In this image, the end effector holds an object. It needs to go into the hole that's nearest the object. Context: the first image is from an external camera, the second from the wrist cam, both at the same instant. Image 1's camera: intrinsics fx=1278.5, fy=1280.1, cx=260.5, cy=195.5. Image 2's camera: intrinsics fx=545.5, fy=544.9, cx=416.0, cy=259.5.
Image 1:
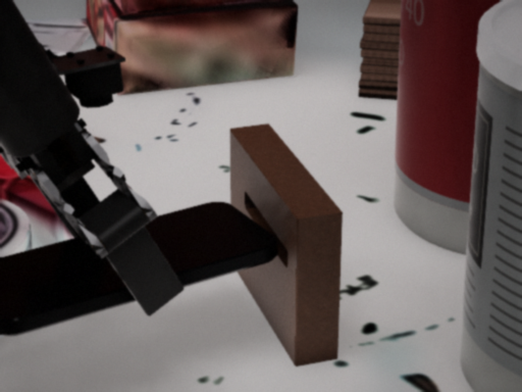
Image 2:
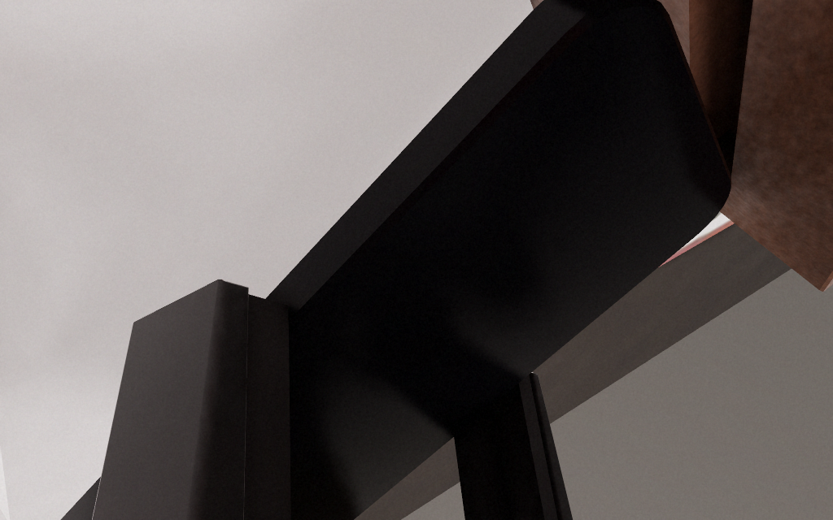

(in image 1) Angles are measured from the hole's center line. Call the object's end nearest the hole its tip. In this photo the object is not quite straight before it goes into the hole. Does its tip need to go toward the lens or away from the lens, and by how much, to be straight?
Toward the lens, 7°
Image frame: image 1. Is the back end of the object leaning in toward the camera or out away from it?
toward
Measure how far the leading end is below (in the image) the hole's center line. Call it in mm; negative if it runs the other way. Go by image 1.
-1.8
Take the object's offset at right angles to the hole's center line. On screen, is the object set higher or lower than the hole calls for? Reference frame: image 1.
higher
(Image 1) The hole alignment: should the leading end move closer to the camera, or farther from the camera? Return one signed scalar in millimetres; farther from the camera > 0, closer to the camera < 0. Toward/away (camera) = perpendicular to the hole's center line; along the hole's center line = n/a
-0.9
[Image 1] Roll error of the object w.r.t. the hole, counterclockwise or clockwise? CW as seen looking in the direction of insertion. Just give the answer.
counterclockwise
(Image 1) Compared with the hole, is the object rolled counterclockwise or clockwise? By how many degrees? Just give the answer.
counterclockwise, 5°
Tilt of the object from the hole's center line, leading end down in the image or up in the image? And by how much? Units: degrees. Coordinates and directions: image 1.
up, 6°
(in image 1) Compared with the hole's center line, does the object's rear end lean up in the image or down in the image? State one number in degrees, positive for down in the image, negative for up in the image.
6
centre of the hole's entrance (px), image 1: [265, 228]
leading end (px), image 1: [254, 226]
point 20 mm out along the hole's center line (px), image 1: [231, 233]
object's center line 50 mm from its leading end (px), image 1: [172, 249]
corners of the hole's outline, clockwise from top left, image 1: [244, 190], [288, 251], [287, 270], [244, 207]
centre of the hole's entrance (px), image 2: [714, 79]
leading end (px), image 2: [691, 101]
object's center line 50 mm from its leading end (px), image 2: [484, 290]
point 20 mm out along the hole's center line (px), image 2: [624, 157]
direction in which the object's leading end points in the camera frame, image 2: [0.69, -0.67, -0.28]
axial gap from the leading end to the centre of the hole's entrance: 6.1 mm
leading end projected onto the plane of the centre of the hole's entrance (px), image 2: [720, 77]
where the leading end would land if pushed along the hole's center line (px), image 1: [264, 225]
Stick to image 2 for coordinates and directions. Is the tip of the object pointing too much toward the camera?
Yes
